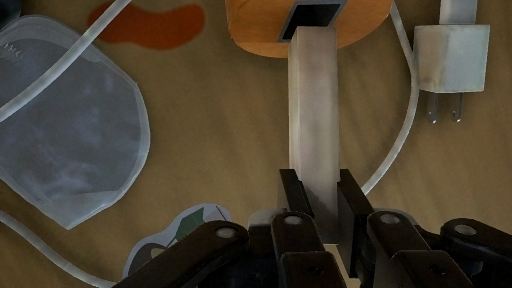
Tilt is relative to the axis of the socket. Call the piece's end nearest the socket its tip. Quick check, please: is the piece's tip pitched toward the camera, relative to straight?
Yes

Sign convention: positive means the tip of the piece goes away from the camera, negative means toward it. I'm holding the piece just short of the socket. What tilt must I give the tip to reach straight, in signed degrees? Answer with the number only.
7

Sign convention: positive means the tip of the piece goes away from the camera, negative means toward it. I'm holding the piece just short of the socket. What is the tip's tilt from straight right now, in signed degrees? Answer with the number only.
-7

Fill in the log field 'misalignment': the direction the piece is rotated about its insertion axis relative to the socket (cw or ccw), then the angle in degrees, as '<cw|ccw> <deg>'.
ccw 6

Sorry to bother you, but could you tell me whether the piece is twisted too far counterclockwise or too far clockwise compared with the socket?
Counterclockwise

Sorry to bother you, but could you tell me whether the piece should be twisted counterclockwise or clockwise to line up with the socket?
Clockwise

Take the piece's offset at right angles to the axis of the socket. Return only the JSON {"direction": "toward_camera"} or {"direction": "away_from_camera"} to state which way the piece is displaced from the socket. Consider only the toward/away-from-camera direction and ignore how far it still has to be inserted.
{"direction": "away_from_camera"}

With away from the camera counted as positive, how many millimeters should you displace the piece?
-3.5 mm

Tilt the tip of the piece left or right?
Left

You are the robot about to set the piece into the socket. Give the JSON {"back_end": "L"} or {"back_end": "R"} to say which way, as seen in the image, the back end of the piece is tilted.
{"back_end": "L"}

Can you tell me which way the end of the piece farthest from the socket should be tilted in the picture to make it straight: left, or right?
Right
